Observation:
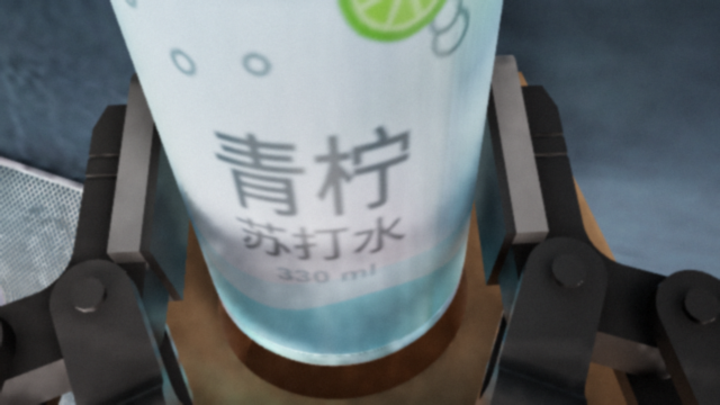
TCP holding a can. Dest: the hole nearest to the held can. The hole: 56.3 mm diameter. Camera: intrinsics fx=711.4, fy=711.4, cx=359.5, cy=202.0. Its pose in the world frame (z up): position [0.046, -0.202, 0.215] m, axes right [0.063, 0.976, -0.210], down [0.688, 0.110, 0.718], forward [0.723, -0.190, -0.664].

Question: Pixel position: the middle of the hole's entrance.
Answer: [342, 285]
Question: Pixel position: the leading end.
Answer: [338, 256]
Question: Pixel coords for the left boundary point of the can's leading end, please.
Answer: [217, 271]
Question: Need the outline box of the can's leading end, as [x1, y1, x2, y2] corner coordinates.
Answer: [217, 165, 460, 368]
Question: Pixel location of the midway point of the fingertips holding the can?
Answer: [327, 105]
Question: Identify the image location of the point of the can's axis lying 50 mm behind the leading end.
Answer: [322, 89]
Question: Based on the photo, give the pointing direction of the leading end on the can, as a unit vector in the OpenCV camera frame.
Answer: [0.03, 0.62, 0.78]
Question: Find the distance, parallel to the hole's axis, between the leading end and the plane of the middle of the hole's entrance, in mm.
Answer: 6.0 mm
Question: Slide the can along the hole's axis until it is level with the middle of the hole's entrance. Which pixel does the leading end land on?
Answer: [340, 272]
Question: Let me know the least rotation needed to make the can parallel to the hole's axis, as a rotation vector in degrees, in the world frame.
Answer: [0, -5, 3]
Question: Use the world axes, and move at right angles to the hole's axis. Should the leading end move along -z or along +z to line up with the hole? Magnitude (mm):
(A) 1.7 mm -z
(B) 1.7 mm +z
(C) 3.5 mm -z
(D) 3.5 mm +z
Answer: D
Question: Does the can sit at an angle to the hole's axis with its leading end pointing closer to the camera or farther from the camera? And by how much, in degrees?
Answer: farther, 5.4 degrees
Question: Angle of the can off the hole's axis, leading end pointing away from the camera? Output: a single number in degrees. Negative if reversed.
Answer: 5.4
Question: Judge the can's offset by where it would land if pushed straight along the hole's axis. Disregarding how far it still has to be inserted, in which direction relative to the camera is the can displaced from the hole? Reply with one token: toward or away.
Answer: away
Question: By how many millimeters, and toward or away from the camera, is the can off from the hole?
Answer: 3.7 mm away from the camera.
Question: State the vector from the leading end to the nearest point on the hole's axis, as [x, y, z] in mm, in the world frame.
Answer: [0.0, 1.1, 3.5]
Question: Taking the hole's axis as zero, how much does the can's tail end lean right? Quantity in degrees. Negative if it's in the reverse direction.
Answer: 1.1
